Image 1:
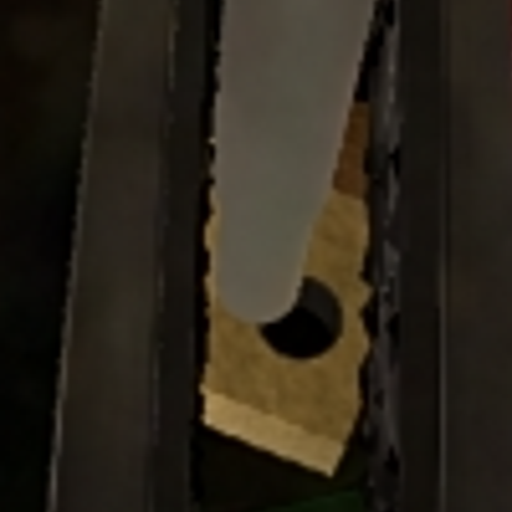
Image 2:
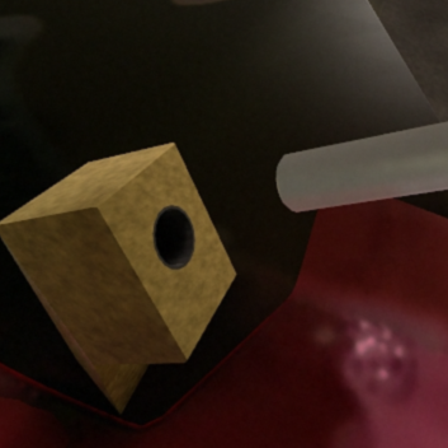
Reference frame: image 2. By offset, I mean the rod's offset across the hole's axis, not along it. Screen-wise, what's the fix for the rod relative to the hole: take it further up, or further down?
Take it further down on the screen.

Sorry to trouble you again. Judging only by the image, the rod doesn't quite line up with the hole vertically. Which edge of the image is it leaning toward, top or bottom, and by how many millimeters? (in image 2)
Top, 6.1 mm

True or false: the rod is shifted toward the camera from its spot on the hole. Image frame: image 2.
False

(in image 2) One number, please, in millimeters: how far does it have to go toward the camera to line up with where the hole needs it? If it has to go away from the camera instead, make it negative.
+2.7 mm

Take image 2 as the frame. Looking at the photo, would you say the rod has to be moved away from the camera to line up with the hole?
No
